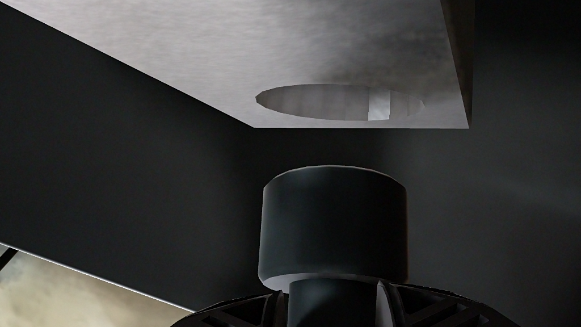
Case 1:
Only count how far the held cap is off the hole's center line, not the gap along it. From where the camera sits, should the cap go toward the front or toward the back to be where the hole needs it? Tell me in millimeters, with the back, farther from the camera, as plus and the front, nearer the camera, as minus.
+5.0 mm
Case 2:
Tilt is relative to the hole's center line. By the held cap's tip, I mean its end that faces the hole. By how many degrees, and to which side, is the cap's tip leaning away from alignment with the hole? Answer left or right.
2 degrees, left
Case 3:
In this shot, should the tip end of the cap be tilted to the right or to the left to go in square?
It should be tilted to the right.
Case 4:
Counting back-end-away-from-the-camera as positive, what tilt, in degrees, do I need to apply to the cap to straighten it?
15 degrees
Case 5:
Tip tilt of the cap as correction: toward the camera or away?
As correction, the tip should be tilted 15° toward the camera.
